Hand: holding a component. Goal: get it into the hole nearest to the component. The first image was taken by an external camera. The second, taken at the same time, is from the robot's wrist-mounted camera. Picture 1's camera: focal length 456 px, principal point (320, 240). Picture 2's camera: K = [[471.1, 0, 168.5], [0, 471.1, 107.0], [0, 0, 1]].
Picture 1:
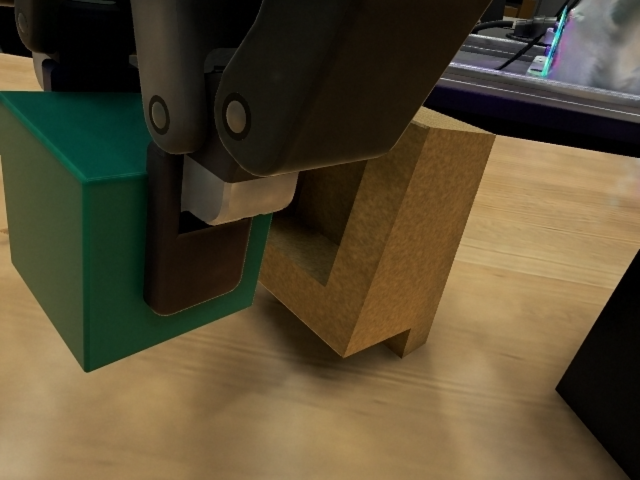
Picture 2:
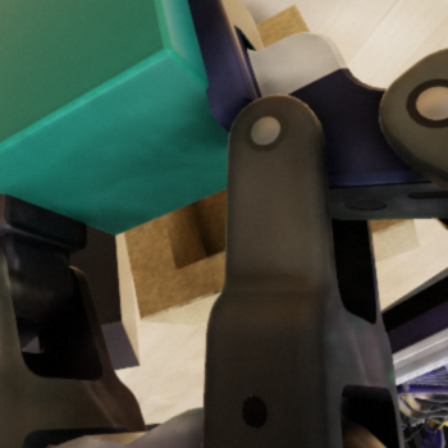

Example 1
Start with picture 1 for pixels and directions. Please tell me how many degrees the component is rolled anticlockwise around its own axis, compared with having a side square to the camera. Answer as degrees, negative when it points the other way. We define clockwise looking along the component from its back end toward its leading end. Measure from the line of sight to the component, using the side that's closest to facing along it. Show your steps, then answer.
Across its leading end, its midline runs from (207, 264) to (229, 120)
Square to the camera, that would run from (233, 277) to (200, 117)
So it's rolled about 33° clockwise
Answer: -33

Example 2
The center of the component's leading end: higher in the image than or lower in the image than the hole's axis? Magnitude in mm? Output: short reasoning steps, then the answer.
Leading end at (217, 199), hole at (296, 188)
Gap along the axis ≈ 29.4 mm
Pushed straight in, it lands at (295, 194)
Its miss has a component of 6.1 px toward the bottom of the picture
Scale that way ≈ 3.13 px/mm
Offset = 6.1 / 3.13 = 1.9 mm
Answer: 1.9 mm lower

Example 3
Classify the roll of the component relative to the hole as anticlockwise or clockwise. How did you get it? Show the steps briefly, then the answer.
Across its leading end, its midline runs from (207, 264) to (229, 120)
Matched to the hole, that would run from (209, 266) to (227, 119)
So it's rolled about 3° clockwise
Answer: clockwise

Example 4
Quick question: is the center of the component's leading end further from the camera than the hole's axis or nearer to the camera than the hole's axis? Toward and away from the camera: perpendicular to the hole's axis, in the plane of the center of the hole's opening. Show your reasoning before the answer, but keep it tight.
Picture 1: leading end at (217, 199), hole at (296, 188)
Picture 2: leading end at (178, 120), hole at (225, 162)
Let g be the gap along the axis, d the offset away from picture 1's camera, and s the offset downward in picture 1
s ≈ 2.0 mm
In picture 1 it looks 22.1 mm out along the axis: 0.74 g + 0.68 d - 0.01 s = 22.1
In picture 2 it looks -0.7 mm across the axis (down is positive): -1.0 d - 0.05 s = -0.7
Solving: g = 29.3 mm, d = 0.6 mm
Answer: further

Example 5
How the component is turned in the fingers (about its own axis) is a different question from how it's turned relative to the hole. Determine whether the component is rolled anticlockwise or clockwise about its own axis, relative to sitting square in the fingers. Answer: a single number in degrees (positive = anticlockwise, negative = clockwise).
-1

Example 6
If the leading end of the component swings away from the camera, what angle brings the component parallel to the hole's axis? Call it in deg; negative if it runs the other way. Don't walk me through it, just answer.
-1

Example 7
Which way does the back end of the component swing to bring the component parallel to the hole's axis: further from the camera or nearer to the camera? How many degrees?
1 deg further

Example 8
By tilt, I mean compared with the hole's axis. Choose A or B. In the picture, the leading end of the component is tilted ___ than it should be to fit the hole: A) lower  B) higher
B

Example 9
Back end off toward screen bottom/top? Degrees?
Toward screen bottom, 6°
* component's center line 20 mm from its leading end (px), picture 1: (149, 211)
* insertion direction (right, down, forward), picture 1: [0.70, -0.11, 0.70]
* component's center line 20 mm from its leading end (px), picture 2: (130, 82)
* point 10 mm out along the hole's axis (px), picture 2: (212, 151)
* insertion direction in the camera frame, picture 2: [0.46, 0.39, 0.79]
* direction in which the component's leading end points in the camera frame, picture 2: [0.53, 0.43, 0.73]
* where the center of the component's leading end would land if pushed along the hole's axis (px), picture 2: (222, 157)

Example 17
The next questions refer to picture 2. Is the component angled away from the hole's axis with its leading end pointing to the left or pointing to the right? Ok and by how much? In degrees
5 deg right

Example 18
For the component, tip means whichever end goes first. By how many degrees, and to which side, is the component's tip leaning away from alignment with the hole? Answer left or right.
5 degrees, right

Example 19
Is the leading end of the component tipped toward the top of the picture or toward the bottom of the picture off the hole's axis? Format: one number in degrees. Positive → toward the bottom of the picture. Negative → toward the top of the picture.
3

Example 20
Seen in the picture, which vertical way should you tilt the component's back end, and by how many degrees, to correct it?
Down, 3°
